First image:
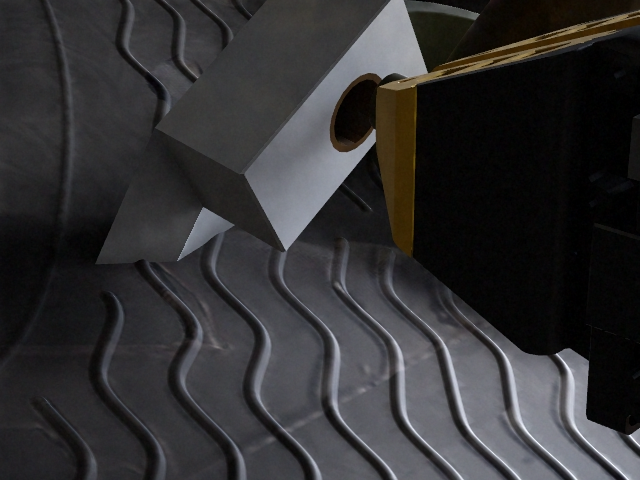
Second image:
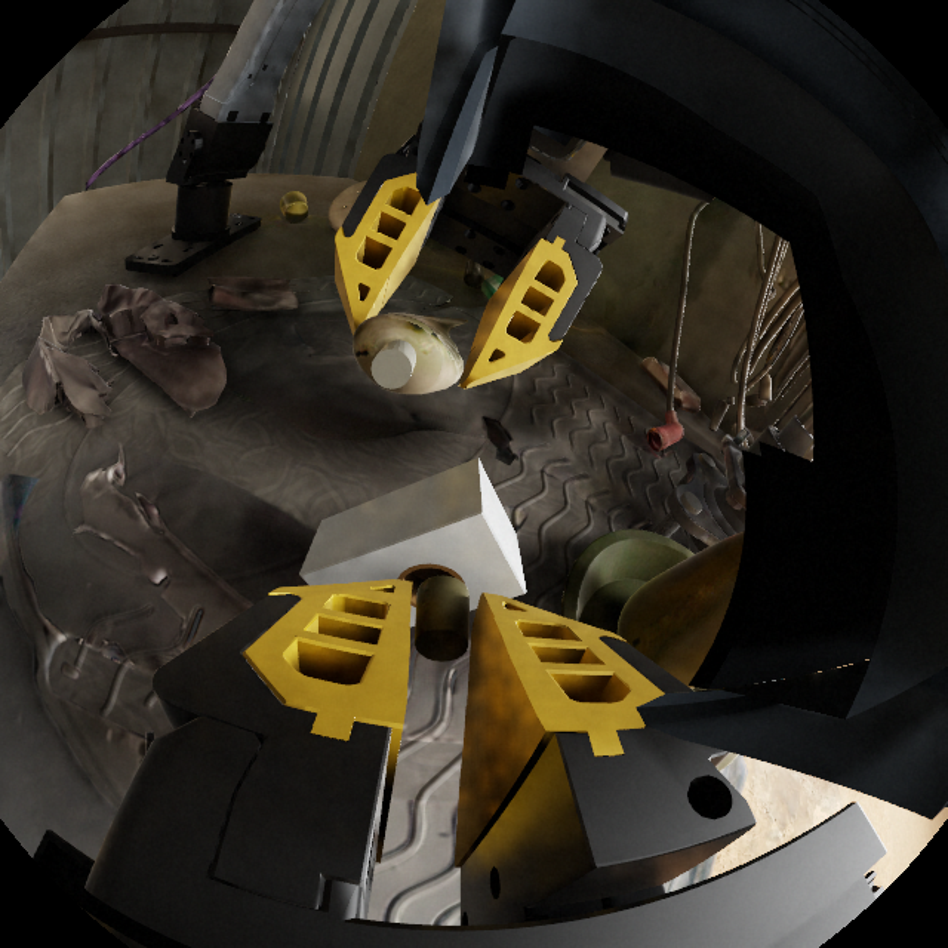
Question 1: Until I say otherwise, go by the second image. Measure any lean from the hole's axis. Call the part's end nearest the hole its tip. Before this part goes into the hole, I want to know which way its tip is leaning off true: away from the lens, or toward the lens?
Away from the lens

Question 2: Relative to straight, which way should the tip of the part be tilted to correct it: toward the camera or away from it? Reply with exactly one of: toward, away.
toward

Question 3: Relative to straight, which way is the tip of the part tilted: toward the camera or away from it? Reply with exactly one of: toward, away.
away

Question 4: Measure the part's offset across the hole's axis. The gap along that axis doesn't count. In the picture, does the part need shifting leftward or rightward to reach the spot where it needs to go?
It needs shifting leftward.

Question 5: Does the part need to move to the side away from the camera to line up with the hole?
Yes

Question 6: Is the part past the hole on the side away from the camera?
No
